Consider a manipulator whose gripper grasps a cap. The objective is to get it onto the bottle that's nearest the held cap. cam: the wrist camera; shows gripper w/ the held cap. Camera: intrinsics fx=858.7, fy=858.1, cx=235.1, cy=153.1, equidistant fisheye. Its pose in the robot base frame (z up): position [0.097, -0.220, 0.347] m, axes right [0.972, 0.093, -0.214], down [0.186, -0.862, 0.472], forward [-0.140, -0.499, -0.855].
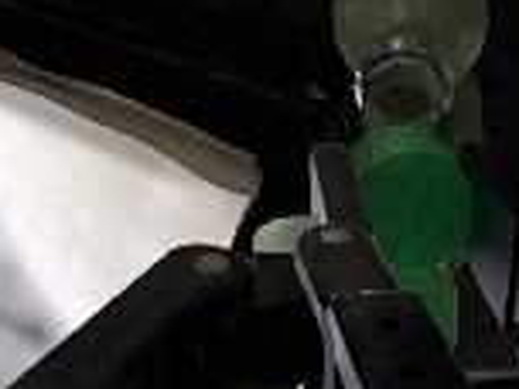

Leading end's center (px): (395, 183)
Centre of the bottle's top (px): (401, 117)
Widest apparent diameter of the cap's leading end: 122 px
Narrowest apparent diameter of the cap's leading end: 112 px
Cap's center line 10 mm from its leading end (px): (404, 200)
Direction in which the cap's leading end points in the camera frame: [-0.01, -0.31, 0.95]
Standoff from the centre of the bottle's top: 30.9 mm
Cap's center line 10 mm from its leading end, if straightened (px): (392, 208)
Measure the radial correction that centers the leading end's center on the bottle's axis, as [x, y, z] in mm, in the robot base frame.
[-0.3, 0.3, 0.0]
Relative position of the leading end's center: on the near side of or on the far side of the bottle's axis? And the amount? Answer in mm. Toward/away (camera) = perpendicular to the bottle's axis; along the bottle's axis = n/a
0.4 mm to the far side
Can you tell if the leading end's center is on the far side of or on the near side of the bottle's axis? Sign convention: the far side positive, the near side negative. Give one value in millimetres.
0.4
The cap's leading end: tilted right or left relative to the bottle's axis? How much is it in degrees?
13° left
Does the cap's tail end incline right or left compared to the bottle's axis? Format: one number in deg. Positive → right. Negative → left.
13
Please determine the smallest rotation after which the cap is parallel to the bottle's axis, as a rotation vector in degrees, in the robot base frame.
[12, -11, 0]
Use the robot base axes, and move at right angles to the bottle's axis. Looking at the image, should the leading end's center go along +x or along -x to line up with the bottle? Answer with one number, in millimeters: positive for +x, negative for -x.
-0.3
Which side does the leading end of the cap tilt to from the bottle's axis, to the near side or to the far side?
Far side
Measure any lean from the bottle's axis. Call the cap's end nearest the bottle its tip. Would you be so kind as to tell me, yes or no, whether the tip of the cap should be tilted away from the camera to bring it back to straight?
No
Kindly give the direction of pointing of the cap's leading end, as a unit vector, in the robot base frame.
[-0.20, -0.21, -0.96]
